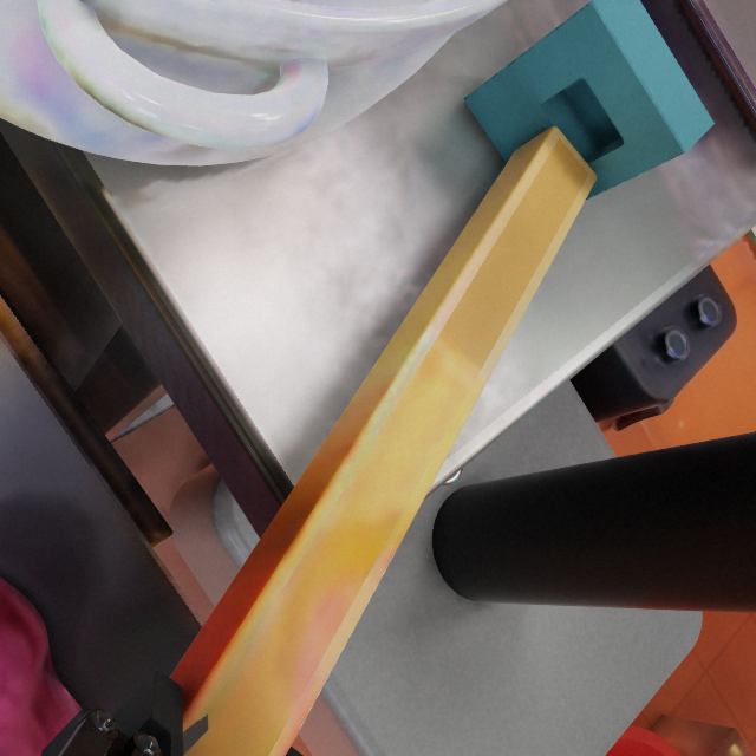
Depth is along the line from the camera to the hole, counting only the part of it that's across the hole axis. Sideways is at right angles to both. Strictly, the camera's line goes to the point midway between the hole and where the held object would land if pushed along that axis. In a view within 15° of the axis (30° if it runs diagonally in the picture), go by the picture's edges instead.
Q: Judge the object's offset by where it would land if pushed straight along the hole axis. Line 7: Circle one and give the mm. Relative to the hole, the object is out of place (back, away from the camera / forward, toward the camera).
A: Back, away from the camera, 17 mm
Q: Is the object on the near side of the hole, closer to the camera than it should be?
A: No
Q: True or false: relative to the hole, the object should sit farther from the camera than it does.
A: False
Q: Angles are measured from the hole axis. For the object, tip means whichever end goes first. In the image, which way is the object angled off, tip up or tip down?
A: Tip up
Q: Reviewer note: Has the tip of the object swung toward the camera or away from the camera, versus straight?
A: The tip has swung 6° away from the camera.
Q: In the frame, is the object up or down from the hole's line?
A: It's down from the line in the frame.
